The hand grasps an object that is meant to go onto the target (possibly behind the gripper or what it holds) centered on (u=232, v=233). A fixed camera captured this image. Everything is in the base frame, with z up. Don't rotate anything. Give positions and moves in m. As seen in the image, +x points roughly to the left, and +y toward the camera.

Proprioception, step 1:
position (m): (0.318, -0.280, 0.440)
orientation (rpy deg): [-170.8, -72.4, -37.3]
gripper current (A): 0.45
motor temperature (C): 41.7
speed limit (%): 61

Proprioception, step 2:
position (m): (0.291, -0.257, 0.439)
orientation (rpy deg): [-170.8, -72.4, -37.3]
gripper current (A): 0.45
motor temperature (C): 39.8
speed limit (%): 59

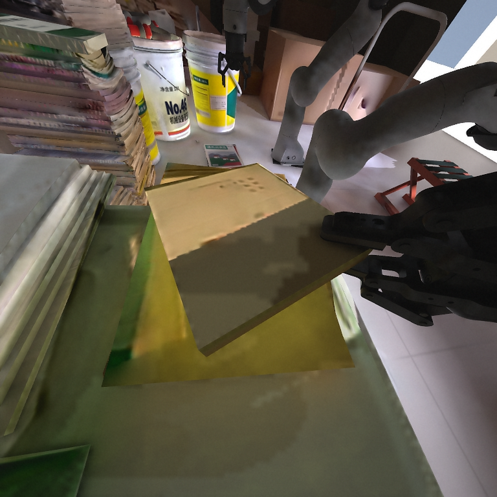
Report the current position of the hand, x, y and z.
(0.291, -0.257, 0.439)
